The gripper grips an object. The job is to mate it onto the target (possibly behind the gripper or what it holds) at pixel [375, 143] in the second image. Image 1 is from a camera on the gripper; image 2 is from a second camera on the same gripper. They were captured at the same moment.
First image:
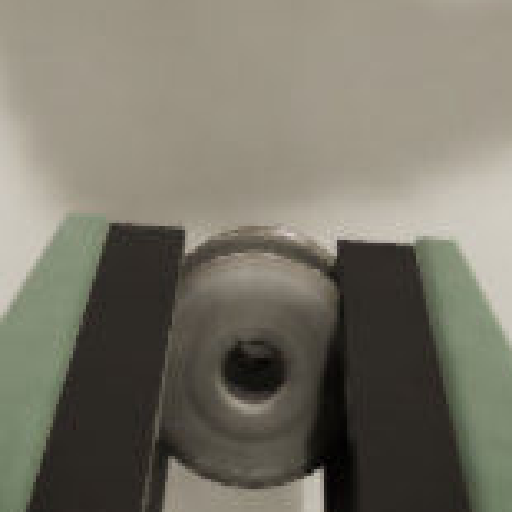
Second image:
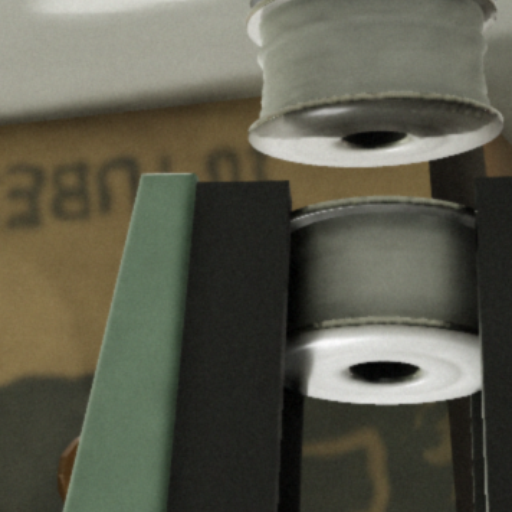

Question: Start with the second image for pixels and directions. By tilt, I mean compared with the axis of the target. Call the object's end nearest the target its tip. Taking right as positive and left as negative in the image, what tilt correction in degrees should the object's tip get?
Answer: -2°

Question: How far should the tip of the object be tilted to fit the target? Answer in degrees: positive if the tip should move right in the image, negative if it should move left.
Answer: -2°

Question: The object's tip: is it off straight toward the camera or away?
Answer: Away, by 12°.

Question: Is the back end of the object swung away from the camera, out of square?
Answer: No

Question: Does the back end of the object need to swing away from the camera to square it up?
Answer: Yes
